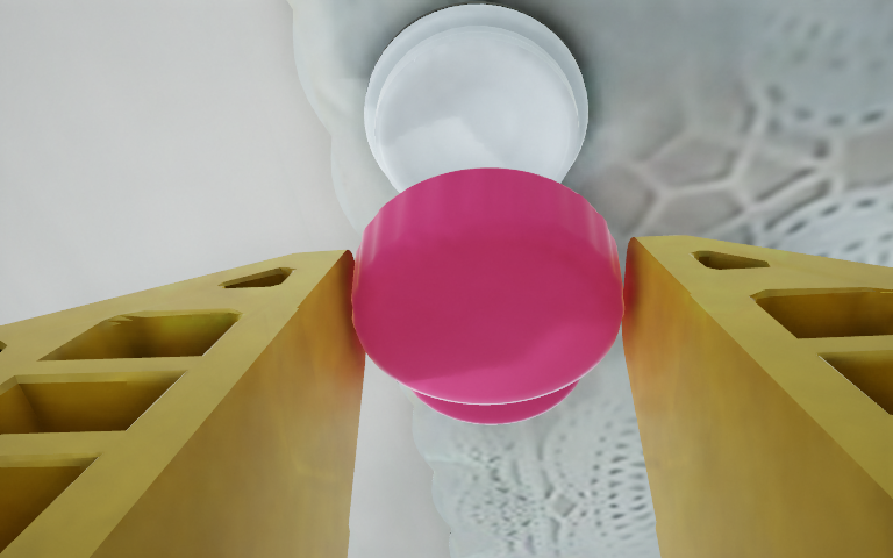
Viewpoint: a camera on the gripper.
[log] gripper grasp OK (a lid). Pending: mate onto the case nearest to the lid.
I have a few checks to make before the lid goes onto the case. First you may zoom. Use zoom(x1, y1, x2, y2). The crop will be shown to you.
zoom(200, 0, 700, 500)
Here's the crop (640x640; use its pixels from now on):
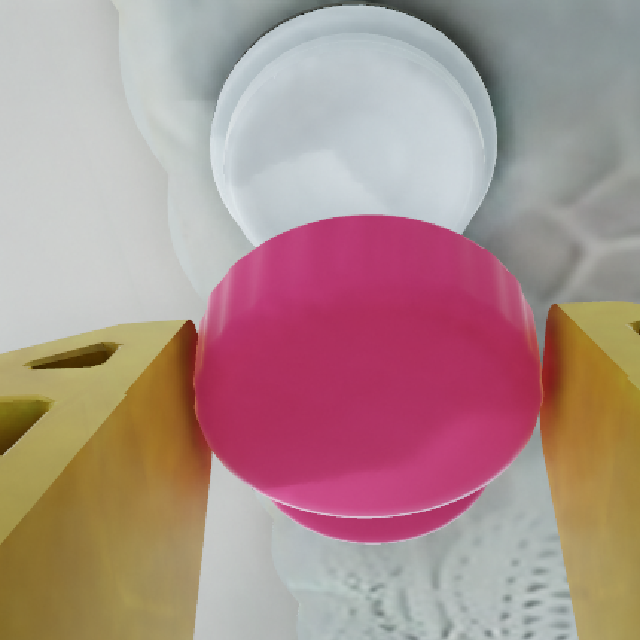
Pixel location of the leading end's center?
(365, 347)
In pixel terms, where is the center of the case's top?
(353, 178)
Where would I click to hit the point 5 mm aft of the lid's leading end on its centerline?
(367, 389)
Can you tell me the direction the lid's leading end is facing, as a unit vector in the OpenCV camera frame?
[0.01, -0.70, 0.71]
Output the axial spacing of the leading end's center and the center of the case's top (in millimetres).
22.1 mm
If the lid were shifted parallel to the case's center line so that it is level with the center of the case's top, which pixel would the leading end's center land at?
(360, 222)
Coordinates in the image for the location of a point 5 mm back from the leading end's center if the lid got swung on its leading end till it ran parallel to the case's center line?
(367, 382)
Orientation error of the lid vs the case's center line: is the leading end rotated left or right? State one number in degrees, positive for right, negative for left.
0
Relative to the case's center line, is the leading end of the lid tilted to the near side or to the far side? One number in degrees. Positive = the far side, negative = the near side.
-8
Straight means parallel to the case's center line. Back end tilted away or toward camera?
away
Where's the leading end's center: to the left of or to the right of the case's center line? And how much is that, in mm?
right, 0.6 mm
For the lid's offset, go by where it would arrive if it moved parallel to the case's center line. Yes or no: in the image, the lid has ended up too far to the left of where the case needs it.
No
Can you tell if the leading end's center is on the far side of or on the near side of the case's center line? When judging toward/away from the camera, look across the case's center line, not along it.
far side
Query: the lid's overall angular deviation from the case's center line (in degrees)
8°
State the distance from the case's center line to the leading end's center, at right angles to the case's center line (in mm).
5.0 mm
